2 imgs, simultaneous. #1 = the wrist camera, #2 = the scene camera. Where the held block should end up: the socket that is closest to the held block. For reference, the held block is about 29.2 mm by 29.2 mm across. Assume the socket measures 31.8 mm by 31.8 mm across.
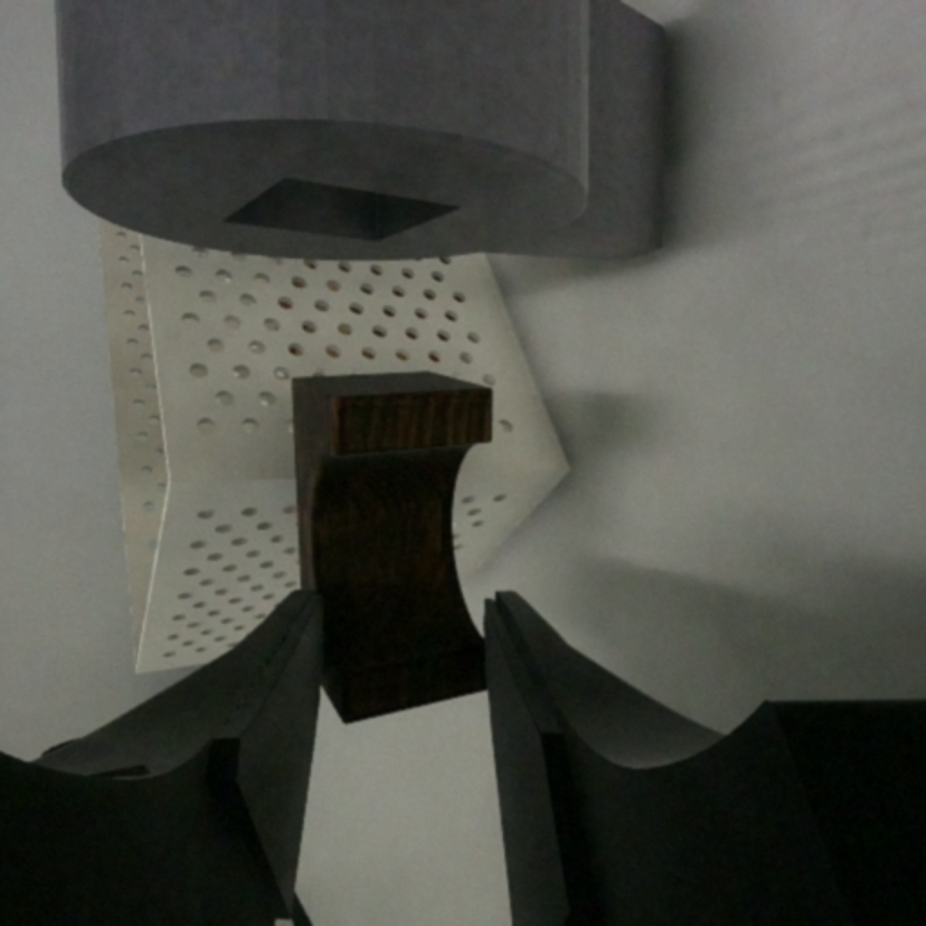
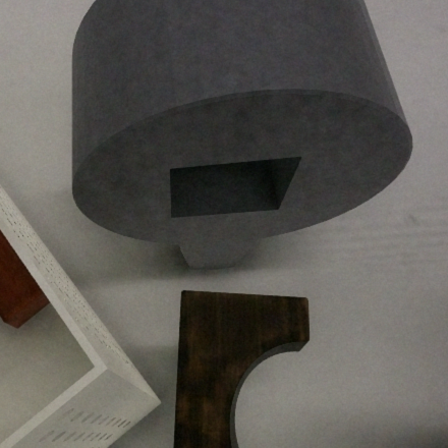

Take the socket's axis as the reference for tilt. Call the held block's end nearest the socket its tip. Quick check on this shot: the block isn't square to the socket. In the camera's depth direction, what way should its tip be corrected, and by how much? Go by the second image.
Away from the camera, 3°
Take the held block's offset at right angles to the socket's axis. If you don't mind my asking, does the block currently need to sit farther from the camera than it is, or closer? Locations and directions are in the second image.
closer
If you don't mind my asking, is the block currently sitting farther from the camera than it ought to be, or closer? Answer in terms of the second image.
farther
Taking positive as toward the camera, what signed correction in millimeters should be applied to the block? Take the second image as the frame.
+9.0 mm
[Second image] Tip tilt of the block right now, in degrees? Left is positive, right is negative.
-9°
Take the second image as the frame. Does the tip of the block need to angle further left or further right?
Further left
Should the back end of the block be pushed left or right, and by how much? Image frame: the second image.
Right, 9°
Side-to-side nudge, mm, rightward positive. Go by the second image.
0.6 mm
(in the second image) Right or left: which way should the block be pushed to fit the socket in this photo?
It should be pushed to the right.
